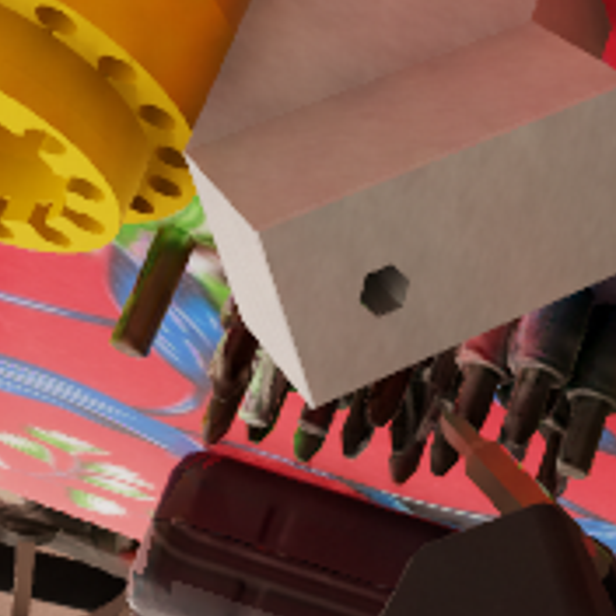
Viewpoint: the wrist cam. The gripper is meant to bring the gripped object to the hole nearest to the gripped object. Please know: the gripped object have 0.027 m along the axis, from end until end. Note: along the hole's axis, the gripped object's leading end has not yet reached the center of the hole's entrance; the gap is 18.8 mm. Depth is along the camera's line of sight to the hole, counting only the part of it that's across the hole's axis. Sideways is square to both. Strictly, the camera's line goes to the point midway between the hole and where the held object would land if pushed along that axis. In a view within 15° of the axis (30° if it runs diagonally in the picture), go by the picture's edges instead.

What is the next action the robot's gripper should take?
Move the gripped object 4.1 mm right and 1.5 mm towards the camera. Then guide it straight in.
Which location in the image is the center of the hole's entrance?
(384, 291)
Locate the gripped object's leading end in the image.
(443, 415)
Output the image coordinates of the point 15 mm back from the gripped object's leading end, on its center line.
(519, 497)
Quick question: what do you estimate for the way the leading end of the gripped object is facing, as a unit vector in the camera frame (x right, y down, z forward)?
[-0.48, -0.50, 0.72]
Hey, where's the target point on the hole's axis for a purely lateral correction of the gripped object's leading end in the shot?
(467, 374)
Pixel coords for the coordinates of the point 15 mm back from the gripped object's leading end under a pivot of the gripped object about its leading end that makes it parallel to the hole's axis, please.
(519, 498)
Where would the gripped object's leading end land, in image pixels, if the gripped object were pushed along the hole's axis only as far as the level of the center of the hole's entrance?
(363, 328)
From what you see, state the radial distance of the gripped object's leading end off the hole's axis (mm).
4.4 mm
